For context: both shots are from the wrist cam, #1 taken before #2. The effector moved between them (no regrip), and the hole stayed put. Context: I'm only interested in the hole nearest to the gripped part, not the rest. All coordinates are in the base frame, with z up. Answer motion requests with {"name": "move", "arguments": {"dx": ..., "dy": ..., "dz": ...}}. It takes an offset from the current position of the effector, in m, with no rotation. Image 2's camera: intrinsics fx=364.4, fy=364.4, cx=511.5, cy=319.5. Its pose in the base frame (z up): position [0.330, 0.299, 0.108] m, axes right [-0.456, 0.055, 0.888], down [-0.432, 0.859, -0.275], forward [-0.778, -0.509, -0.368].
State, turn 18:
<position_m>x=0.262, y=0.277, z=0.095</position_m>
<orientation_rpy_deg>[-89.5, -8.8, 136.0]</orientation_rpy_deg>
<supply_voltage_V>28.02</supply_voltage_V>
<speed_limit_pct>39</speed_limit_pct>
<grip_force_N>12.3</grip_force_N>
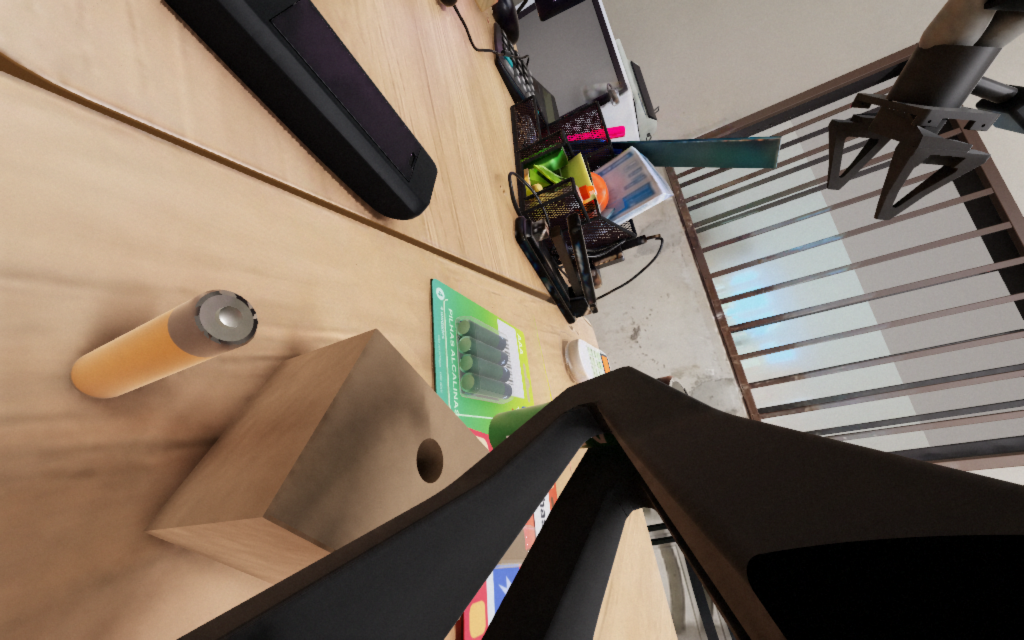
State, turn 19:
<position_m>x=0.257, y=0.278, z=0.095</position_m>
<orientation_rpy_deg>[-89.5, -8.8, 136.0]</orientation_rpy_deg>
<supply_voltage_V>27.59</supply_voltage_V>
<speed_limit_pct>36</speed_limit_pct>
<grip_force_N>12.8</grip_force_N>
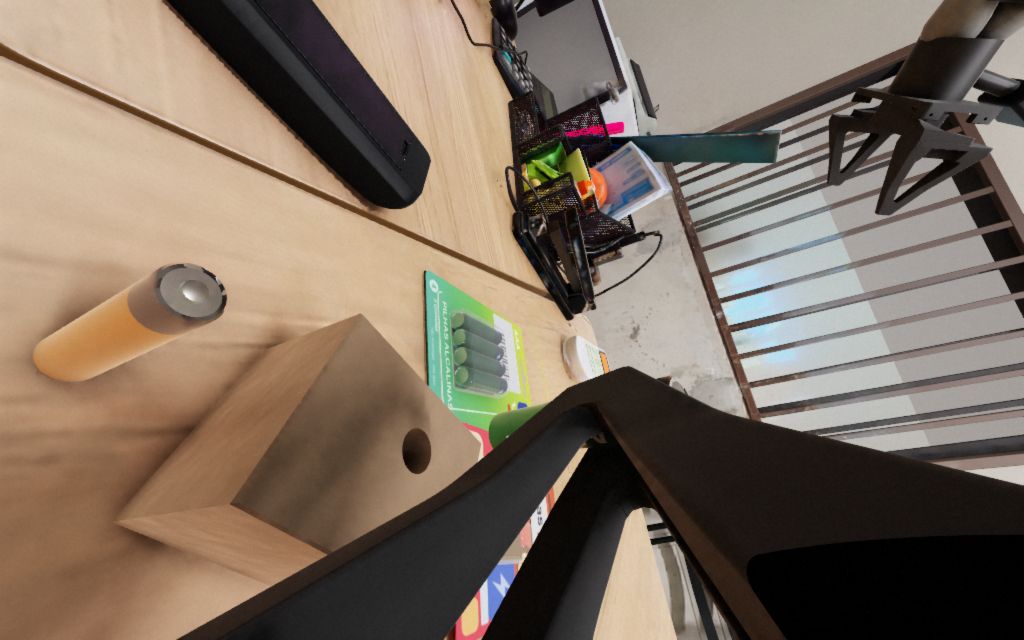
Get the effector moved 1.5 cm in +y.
{"name": "move", "arguments": {"dx": 0.000, "dy": 0.015, "dz": 0.000}}
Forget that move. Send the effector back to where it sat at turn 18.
{"name": "move", "arguments": {"dx": 0.005, "dy": -0.001, "dz": 0.000}}
